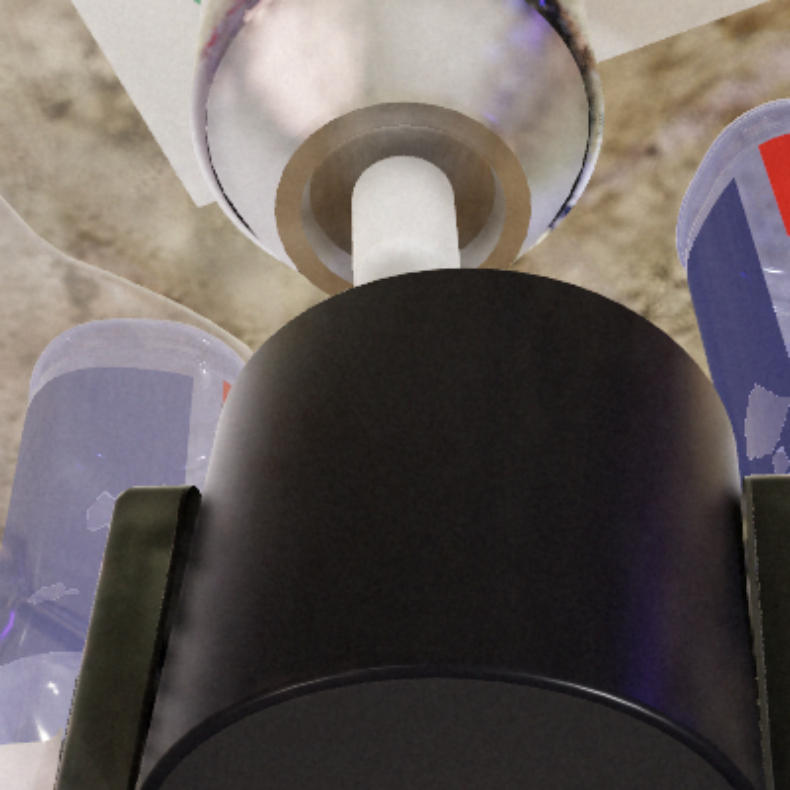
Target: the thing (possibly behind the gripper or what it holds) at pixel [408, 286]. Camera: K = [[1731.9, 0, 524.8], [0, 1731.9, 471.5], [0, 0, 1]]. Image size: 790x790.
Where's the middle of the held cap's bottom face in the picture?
(476, 478)
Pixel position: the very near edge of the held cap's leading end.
(464, 265)
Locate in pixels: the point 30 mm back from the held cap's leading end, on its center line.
(461, 715)
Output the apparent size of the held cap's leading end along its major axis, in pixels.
522 px
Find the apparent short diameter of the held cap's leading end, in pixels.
383 px
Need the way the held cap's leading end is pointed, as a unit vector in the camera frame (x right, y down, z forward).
[0.02, -0.67, 0.74]
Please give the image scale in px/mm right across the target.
9.0
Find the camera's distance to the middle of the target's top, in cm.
19.4 cm
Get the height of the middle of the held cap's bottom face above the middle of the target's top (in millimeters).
30.9 mm
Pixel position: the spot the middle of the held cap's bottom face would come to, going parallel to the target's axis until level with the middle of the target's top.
(458, 286)
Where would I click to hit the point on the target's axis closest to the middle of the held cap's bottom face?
(420, 479)
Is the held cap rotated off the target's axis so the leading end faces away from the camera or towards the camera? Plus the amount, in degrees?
away, 1.6 deg
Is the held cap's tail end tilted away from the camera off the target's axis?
no
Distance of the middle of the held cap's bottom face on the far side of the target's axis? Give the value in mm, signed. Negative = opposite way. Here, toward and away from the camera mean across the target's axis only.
0.5
